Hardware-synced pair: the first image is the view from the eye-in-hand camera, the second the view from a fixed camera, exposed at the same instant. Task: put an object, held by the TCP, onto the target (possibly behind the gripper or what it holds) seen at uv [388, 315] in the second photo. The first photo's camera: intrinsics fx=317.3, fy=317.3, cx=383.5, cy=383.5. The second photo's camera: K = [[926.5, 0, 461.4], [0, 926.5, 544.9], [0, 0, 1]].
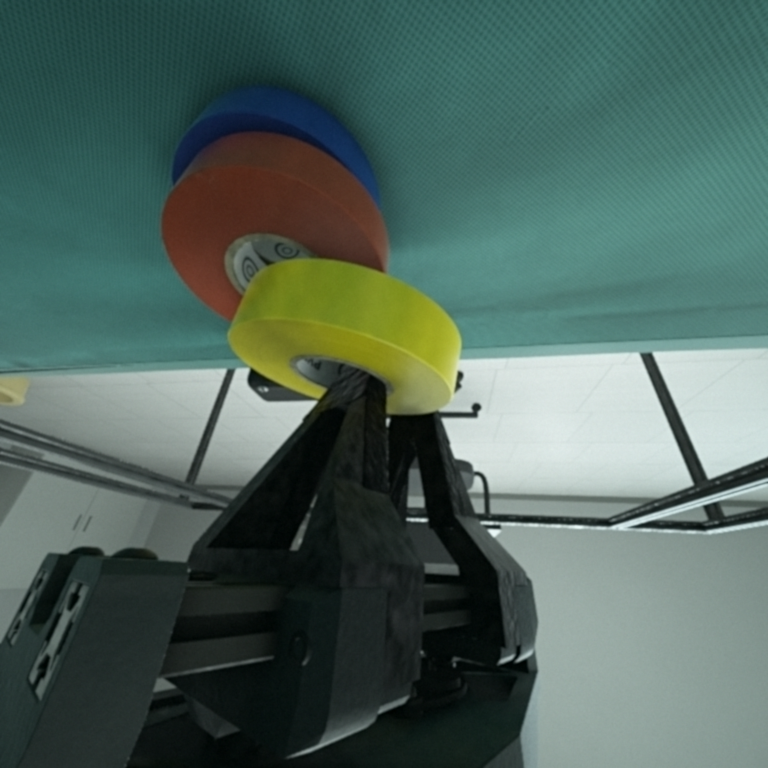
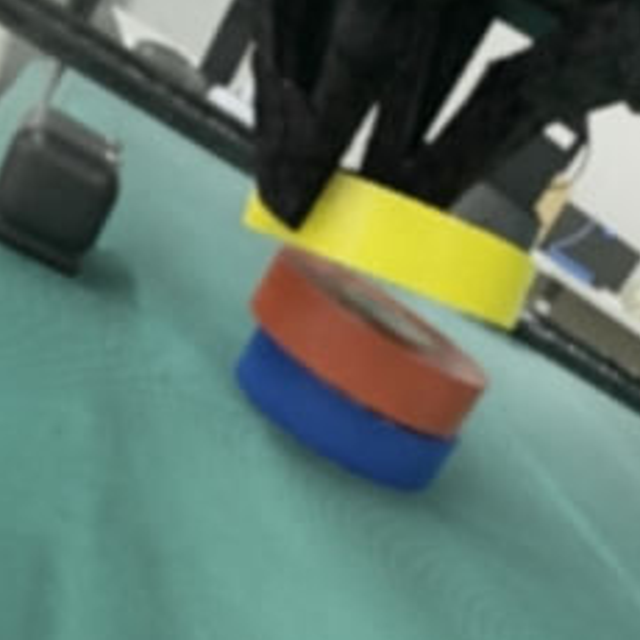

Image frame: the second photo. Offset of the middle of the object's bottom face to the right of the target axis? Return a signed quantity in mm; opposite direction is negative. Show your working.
Leading end at [380, 279], target at [388, 315]
Gap along the axis ≈ 11.4 mm
Pushed straight on, it lands at [359, 314]
Its miss has a component of 25.4 px left
Scale that way ≈ 3.51 px/mm
Offset = 25.4 / 3.51 = 7.2 mm
Answer: -7.2
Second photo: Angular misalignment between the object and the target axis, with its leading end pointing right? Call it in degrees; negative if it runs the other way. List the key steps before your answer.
Leading end at [380, 279]
10 mm back along its center line: [393, 242]
If it were straight, that would be at [400, 246]
The difference has a component of 8.0 px left
At about 3.81 px/mm, that's 8.0 / 3.81 = 2.1 mm
Its tail end leans asin(2.1 / 10) = 12° that way, so its leading end points right
Answer: +12
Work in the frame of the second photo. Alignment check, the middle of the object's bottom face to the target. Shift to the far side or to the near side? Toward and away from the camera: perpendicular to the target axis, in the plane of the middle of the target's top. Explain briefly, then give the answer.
The second photo: leading end at [380, 279], target at [388, 315]
The first photo: leading end at [355, 332], target at [280, 281]
Let g be the gap along the axis, d the offset away from the second photo's camera, and s the offset to the right in the second photo
s ≈ -7.2 mm
In the second photo it looks 6.9 mm out along the axis: 0.99 g + 0.15 d = 6.9
In the first photo it looks 29.6 mm across the axis (right is positive): -0.95 d - 0.3 s = 29.6
Solving: g = 11.3 mm, d = -28.9 mm
Answer: far side
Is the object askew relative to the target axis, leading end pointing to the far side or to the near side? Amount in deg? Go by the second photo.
7 degrees to the near side
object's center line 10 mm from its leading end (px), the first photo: [348, 356]
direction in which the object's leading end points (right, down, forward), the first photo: [0.22, -0.92, 0.32]
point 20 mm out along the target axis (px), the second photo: [423, 258]
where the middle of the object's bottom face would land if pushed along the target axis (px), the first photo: [358, 309]
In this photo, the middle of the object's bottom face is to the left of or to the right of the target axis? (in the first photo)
right
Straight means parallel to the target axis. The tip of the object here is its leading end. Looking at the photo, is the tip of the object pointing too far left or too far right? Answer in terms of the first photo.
It's pointing too far right.
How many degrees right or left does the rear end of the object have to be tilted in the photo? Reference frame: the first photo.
5° right.
